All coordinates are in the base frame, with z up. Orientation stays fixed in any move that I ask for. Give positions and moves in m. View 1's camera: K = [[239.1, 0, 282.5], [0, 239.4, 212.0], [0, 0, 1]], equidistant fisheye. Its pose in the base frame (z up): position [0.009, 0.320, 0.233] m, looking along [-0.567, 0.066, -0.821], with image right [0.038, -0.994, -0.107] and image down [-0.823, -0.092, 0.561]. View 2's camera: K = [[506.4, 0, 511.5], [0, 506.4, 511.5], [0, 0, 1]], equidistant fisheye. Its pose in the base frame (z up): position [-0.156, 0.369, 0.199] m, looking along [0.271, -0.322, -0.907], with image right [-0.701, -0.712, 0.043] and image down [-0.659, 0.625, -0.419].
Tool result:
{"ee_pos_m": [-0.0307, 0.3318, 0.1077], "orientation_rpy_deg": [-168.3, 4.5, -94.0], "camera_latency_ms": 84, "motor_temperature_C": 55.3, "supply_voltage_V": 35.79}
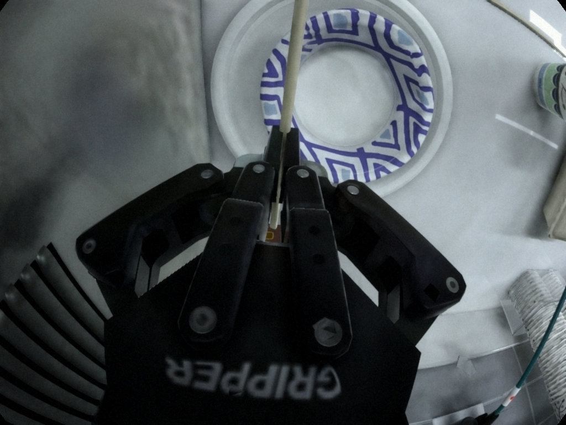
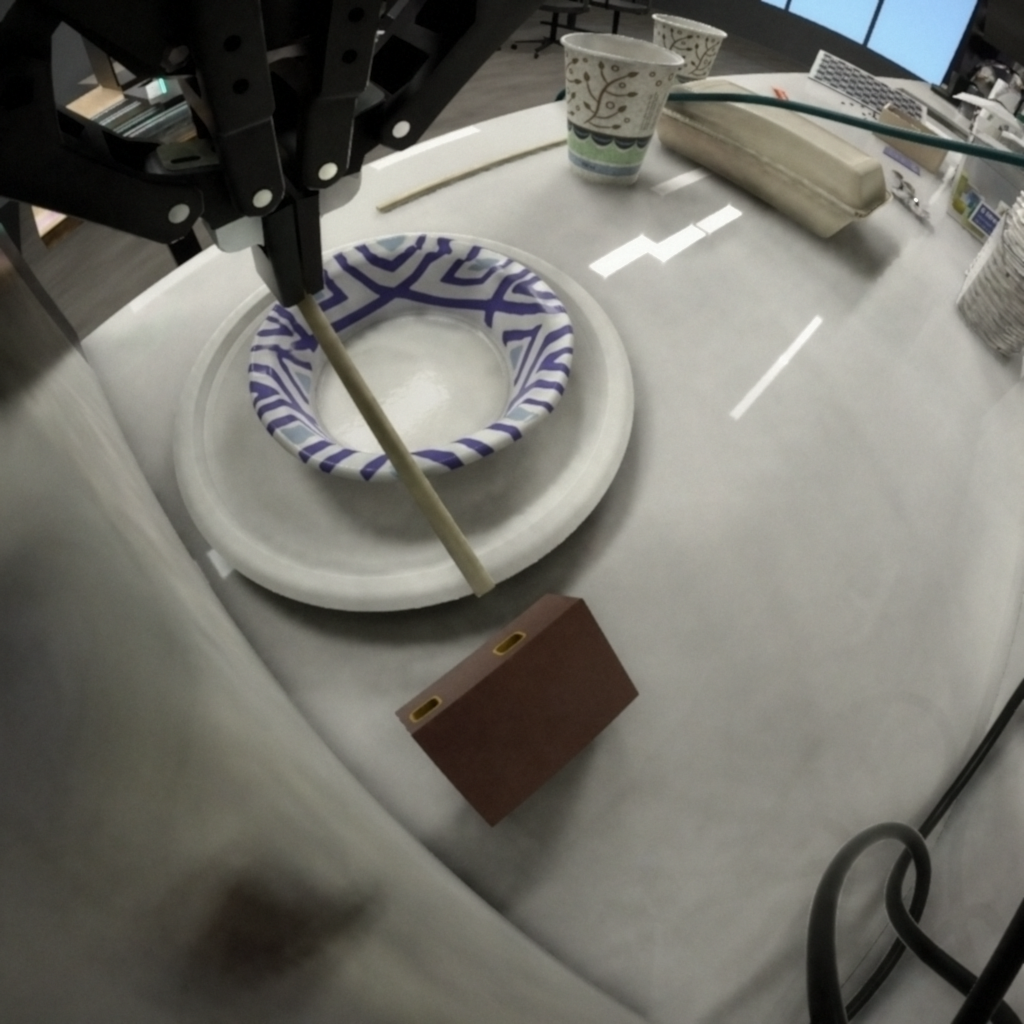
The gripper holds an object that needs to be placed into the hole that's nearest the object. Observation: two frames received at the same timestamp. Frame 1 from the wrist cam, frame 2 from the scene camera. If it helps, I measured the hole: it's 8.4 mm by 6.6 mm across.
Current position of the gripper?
[-0.0307, 0.3318, 0.1077]
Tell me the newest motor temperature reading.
55.3 C
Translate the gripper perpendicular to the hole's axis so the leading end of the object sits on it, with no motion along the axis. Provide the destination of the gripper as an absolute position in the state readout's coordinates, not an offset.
[-0.0320, 0.3353, 0.1108]
